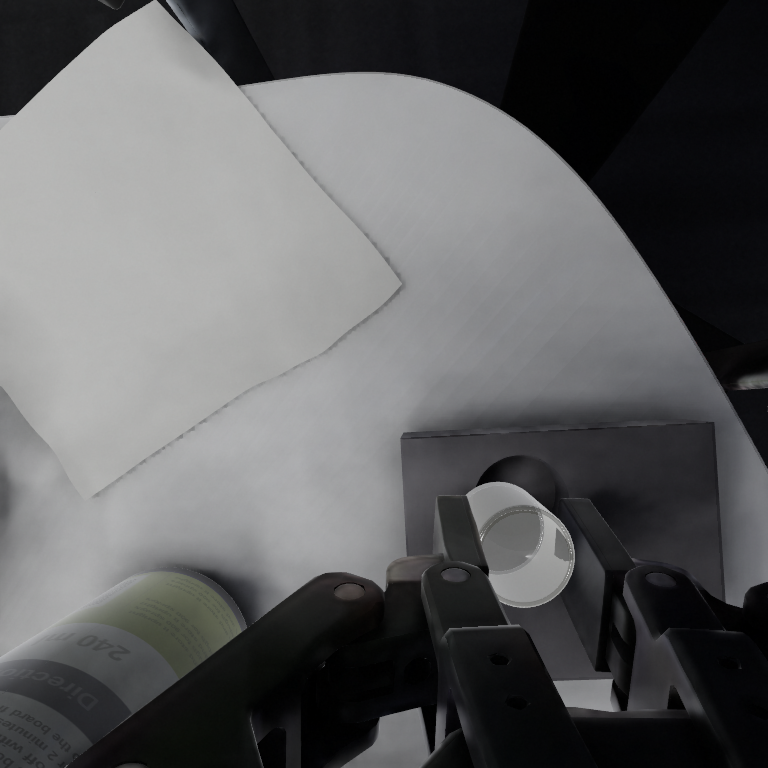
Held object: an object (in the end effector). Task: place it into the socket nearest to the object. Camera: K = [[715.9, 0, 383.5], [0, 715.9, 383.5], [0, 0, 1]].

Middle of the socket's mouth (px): (521, 503)
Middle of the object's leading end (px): (498, 528)
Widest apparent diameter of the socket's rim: 97 px
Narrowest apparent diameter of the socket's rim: 95 px
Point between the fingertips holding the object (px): (509, 533)
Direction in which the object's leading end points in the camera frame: [0.00, 0.02, 1.00]
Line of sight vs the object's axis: 14°
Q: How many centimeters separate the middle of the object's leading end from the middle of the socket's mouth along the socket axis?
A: Can't tell exactly from nearly end-on: probably 0.00 to 1.50 cm. A look from the side would settle it.
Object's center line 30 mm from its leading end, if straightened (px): (511, 553)
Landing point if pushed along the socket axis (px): (497, 526)
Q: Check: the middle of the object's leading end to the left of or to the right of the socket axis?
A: Left
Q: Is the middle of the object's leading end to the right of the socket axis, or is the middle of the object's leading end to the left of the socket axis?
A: Left
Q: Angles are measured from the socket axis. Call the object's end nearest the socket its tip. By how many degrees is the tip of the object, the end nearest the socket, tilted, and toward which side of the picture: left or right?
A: 4° to the left
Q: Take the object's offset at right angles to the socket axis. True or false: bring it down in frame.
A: False
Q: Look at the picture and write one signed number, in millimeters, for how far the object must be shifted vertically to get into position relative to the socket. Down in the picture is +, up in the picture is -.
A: -6.2 mm
